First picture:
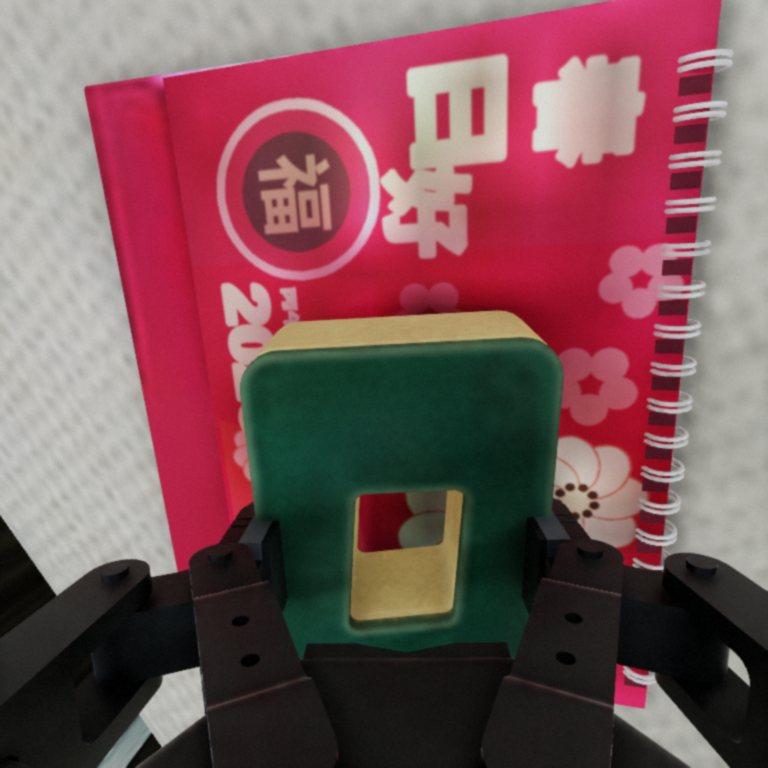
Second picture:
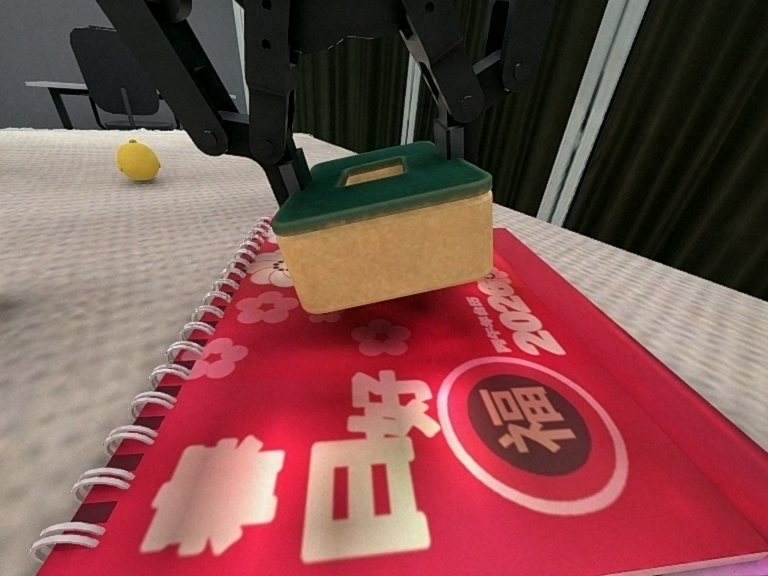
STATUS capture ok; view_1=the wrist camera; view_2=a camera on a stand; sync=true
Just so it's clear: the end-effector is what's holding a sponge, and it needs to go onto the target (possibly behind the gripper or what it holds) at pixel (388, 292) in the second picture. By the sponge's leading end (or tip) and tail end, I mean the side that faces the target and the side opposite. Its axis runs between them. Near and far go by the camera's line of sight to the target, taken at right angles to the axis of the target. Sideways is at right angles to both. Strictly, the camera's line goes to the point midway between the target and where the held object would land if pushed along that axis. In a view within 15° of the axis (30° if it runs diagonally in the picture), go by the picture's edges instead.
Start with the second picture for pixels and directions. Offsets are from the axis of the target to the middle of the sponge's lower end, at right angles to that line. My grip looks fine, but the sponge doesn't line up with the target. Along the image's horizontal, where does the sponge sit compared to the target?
To the left of it.
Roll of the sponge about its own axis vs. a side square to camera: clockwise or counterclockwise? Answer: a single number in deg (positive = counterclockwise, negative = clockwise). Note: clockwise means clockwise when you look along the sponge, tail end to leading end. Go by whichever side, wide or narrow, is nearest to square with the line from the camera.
0
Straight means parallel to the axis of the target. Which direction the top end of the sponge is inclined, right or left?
It is inclined to the left.
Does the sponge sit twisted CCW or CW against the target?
It sits twisted 2° CW.
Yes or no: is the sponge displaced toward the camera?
No
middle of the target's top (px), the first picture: (414,415)
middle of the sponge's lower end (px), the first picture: (401,500)
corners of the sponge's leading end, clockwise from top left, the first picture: (268,315), (529,309), (508,648), (302,650)
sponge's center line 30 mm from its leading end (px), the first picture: (403,566)
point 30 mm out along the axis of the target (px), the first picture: (389,455)
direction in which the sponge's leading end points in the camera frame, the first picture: [0.02, -0.33, 0.94]
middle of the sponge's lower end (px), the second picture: (387,237)
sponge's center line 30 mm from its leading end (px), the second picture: (374,174)
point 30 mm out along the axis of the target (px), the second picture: (393,231)
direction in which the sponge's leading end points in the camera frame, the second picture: [0.18, 0.84, 0.51]
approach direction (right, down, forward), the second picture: [-0.07, 0.86, 0.51]
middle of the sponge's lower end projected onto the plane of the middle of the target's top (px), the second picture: (384,272)
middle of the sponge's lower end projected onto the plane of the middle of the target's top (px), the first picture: (415,471)
